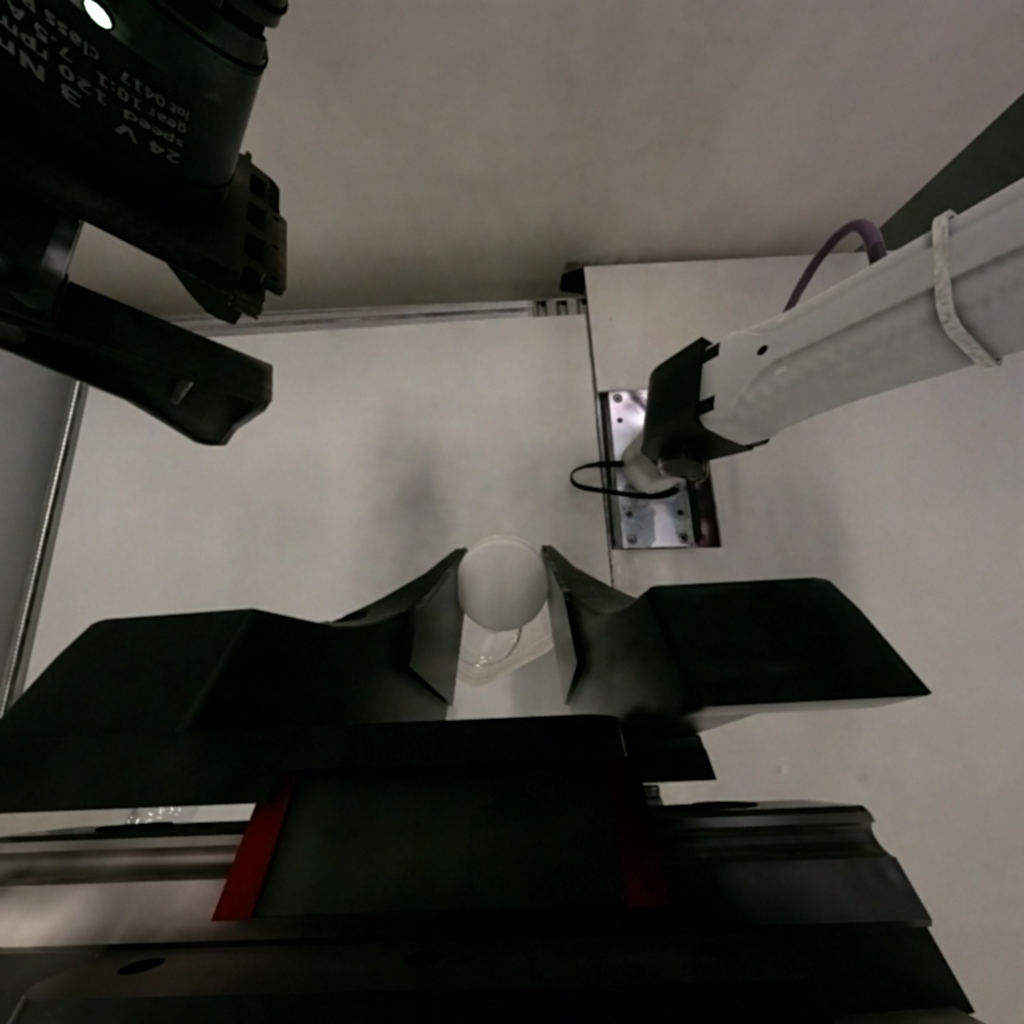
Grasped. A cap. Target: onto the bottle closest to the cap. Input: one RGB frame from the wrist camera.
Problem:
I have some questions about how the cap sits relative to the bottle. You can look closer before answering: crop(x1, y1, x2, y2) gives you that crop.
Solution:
crop(380, 480, 640, 740)
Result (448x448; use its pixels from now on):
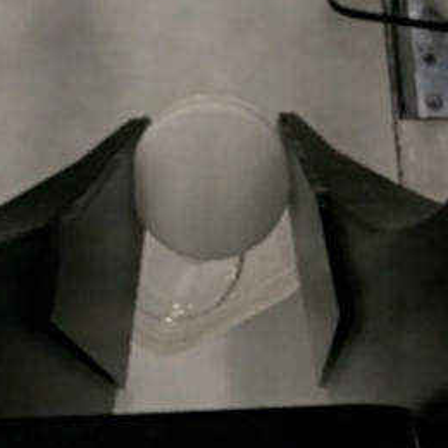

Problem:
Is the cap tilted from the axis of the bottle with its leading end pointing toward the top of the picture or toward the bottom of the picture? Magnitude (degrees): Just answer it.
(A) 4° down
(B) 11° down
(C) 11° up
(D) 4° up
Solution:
C

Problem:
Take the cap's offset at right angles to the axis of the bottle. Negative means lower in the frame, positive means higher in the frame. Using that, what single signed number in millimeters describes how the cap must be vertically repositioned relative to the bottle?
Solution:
-23.1 mm

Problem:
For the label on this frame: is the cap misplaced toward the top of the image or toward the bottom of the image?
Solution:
Top

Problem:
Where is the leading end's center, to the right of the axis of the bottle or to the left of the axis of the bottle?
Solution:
right

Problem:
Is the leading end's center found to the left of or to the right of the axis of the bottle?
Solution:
right
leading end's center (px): (212, 169)
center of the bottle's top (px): (169, 255)
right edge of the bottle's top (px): (235, 256)
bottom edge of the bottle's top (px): (168, 326)
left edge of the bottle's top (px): (104, 255)
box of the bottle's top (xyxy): [104, 188, 235, 326]
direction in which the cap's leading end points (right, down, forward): [0.01, -0.02, 1.00]

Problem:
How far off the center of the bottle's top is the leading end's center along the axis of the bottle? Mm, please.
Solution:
Hard to tell from nearly end-on: about 1 to 18 mm. A side view would help.
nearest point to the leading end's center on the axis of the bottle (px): (165, 262)
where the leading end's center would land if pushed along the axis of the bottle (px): (213, 167)
